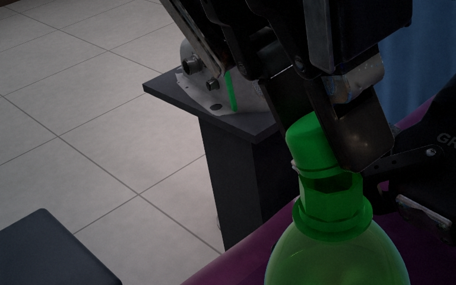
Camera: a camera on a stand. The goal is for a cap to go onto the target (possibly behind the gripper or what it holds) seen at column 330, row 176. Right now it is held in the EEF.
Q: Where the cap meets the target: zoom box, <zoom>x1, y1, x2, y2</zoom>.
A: <zoom>270, 100, 400, 230</zoom>
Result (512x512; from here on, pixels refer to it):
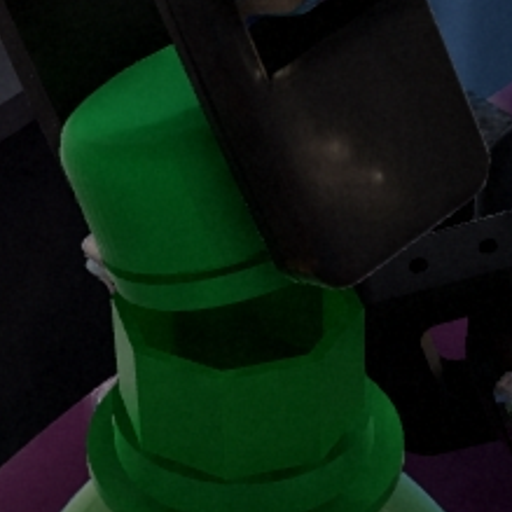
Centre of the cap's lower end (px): (255, 227)
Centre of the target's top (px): (235, 301)
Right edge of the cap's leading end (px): (404, 177)
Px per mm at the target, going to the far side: 6.2
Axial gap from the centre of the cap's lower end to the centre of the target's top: 0.0072 m
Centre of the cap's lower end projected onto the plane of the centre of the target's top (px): (258, 286)
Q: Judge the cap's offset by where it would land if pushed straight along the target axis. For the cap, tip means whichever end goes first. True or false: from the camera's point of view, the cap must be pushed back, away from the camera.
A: False
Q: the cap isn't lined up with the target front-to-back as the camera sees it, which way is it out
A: back, away from the camera
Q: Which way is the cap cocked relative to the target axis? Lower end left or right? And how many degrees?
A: Right, 18°
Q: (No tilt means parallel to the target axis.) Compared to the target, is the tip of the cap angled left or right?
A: Right.
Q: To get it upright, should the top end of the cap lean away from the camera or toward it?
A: toward
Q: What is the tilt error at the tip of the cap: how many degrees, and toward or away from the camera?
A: 10° toward the camera
